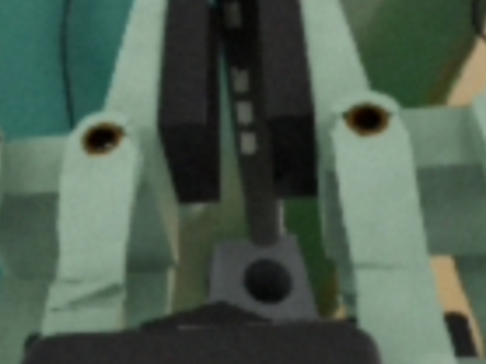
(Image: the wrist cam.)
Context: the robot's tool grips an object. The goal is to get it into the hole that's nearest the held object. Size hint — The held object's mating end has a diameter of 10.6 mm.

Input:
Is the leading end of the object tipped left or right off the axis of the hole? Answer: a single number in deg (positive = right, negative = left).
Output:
12.8

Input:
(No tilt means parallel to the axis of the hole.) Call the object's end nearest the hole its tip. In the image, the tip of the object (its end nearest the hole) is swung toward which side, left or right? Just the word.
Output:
right

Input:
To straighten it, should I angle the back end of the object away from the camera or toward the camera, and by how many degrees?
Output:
Toward the camera, 4.3 degrees

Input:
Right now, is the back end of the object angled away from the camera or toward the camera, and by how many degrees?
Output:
Away from the camera, 4.3 degrees
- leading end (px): (265, 235)
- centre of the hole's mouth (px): (267, 280)
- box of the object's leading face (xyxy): [247, 221, 284, 249]
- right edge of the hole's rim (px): (292, 287)
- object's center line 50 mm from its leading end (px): (248, 94)
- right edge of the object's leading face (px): (284, 237)
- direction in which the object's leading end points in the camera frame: [0.13, 0.83, 0.55]
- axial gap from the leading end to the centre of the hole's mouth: 23 mm
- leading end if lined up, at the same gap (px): (278, 236)
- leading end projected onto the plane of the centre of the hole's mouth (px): (256, 280)
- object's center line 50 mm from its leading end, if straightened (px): (292, 111)
